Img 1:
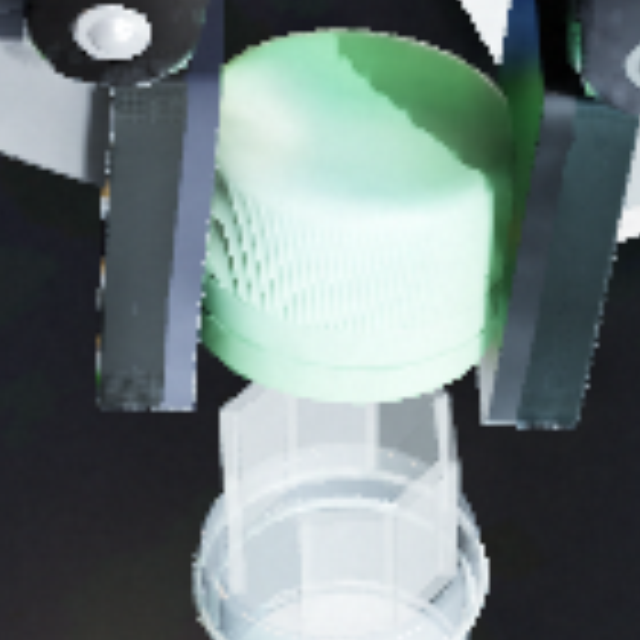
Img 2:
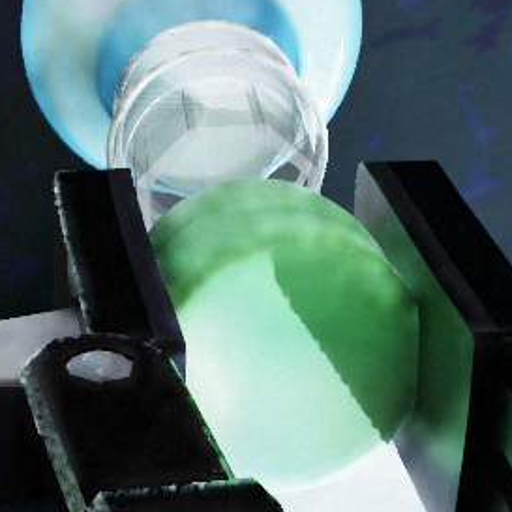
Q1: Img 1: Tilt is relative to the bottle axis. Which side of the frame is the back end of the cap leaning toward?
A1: Right
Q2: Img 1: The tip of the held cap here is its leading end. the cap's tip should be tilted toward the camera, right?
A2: no
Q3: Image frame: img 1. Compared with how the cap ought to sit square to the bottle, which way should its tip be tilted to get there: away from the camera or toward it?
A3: Away from the camera
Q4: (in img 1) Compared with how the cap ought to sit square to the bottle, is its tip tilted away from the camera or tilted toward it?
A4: Toward it
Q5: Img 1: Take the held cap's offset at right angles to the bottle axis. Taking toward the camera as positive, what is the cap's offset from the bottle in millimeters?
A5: 2 mm
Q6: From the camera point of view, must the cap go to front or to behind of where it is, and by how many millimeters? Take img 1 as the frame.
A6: To behind, 2 mm
